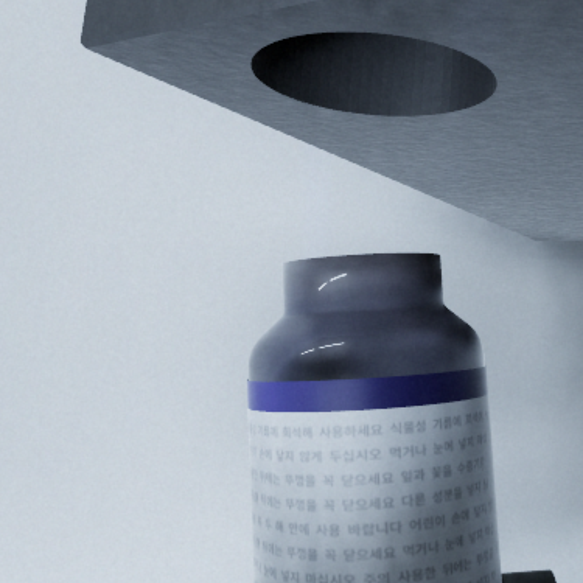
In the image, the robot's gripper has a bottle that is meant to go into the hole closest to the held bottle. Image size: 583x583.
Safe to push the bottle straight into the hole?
No. Tilt the bottle's tail end 8 deg to the left and 4 deg toward the viewer, pivoting on its leading end. Move the bottle 3.9 mm toward the viewer. Then guide it straight in.

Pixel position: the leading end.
(361, 260)

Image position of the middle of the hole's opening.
(374, 79)

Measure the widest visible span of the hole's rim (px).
246 px

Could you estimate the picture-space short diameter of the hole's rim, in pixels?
82 px

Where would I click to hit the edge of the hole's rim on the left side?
(251, 68)

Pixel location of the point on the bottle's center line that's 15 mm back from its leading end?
(369, 412)

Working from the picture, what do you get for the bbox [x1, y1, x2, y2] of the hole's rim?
[251, 32, 496, 116]

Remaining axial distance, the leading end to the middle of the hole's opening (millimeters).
17.9 mm

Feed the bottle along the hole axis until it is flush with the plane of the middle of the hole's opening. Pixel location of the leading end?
(375, 91)

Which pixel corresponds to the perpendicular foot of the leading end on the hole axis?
(359, 254)
